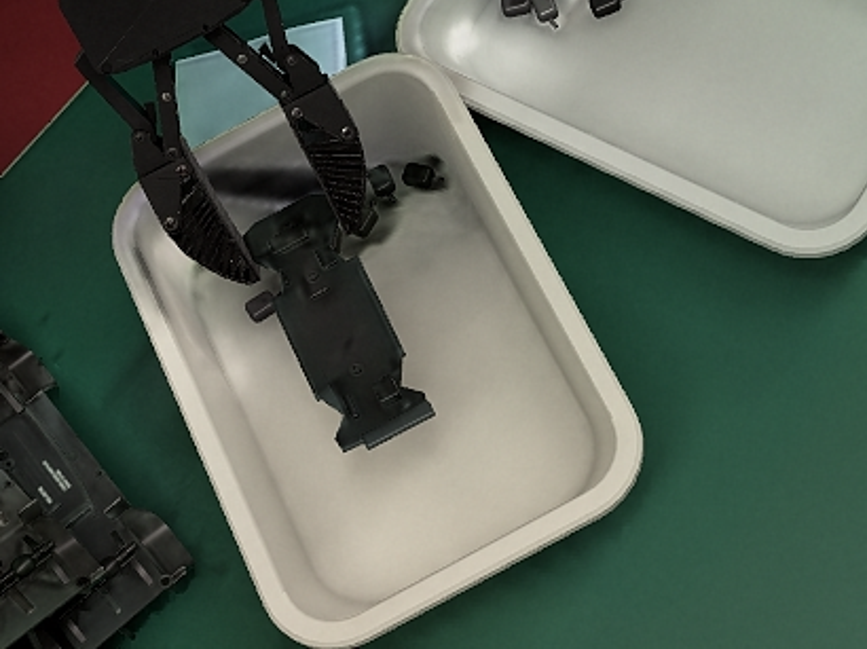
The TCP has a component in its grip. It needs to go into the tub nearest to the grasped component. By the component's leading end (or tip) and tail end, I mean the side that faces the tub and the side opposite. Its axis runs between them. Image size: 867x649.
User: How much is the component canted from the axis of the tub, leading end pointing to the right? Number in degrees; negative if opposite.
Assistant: 0
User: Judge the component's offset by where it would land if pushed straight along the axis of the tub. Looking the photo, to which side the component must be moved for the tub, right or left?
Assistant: Right
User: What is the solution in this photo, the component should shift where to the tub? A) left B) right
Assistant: B
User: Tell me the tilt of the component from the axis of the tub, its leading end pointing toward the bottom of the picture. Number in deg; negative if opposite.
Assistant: 0
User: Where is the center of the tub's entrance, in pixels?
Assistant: (361, 327)
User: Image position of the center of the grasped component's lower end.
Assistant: (335, 322)
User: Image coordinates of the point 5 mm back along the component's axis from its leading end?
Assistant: (332, 318)
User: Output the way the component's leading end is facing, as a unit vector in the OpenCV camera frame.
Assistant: [0.19, 0.43, 0.88]
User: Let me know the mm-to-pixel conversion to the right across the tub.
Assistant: 2.1
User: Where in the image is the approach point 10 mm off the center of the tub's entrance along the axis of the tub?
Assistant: (355, 319)
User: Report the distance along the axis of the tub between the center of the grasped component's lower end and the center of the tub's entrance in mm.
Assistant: 9 mm
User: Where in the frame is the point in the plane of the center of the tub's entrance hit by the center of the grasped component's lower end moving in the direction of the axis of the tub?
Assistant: (340, 329)
